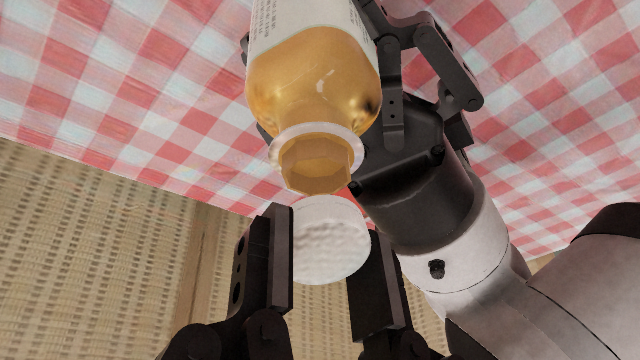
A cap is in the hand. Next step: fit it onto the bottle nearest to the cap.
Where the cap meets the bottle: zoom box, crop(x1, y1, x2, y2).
crop(240, 120, 410, 290)
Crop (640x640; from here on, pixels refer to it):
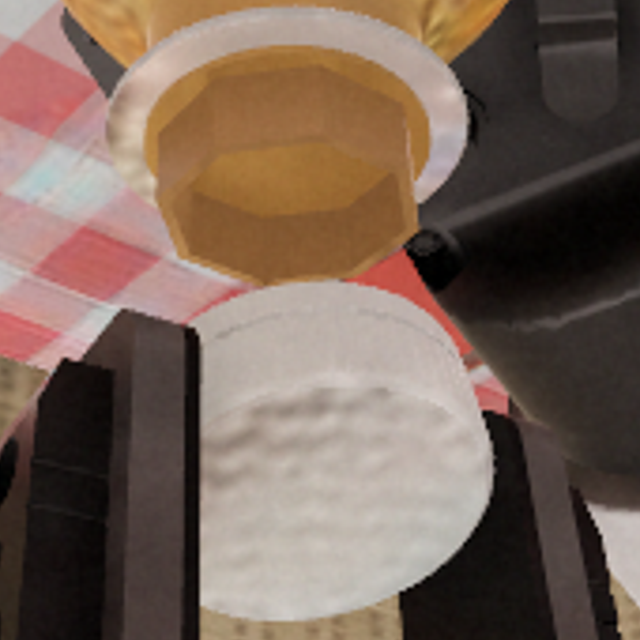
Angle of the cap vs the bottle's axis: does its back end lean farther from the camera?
No
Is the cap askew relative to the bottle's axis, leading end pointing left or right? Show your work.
Leading end at (295, 412)
10 mm back along its center line: (313, 485)
If it were straight, that would be at (298, 502)
The difference has a component of 15.4 px right
At about 10.18 px/mm, that's 15.4 / 10.18 = 1.5 mm
Its back end leans asin(1.5 / 10) = 9° that way, so its leading end points left
Answer: Left
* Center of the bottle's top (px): (289, 217)
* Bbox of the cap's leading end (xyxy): [122, 280, 463, 527]
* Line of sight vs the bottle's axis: 54 degrees
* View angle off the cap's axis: 47 degrees
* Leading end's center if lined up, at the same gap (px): (294, 411)
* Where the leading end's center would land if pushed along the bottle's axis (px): (290, 218)
